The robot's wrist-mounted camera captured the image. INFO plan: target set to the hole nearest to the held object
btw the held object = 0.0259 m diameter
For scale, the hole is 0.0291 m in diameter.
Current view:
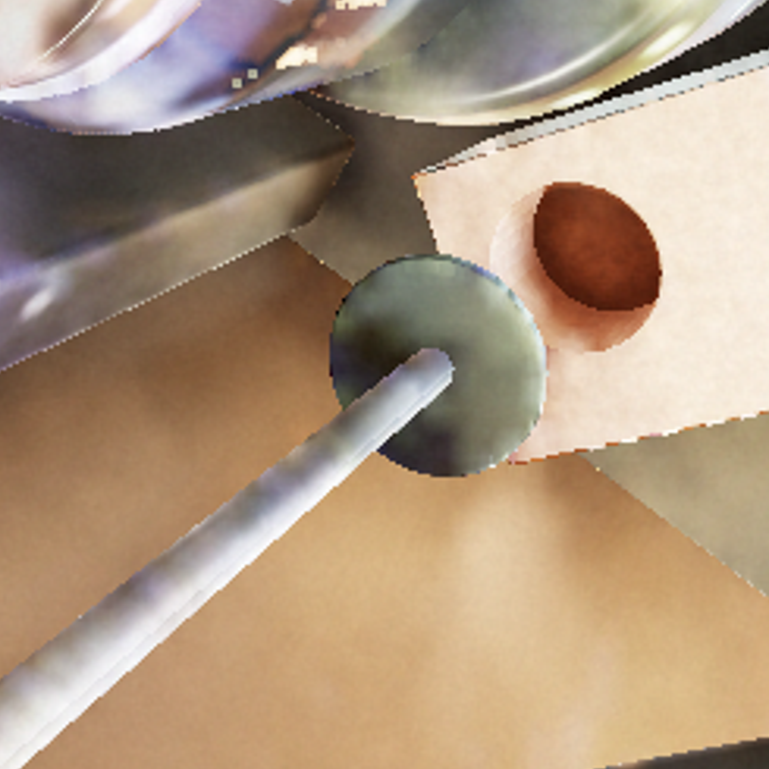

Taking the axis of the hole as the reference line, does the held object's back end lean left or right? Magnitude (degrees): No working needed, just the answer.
0 degrees
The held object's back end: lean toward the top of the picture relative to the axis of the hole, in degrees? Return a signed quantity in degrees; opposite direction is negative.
0
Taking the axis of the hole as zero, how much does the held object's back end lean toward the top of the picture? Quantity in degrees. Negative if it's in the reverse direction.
0
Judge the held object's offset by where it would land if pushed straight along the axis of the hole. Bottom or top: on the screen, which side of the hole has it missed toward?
top
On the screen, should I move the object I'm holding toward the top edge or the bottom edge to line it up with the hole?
bottom
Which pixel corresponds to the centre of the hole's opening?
(573, 268)
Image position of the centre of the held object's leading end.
(438, 363)
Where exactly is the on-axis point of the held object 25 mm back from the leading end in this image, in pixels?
(353, 434)
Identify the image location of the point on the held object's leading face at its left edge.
(333, 349)
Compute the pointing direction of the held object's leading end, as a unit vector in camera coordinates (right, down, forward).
[0.40, -0.17, 0.90]
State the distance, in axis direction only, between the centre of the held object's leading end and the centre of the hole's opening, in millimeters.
79.1
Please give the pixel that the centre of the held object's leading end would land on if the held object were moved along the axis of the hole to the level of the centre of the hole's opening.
(597, 225)
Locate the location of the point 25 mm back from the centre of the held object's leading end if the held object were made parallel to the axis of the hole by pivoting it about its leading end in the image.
(354, 436)
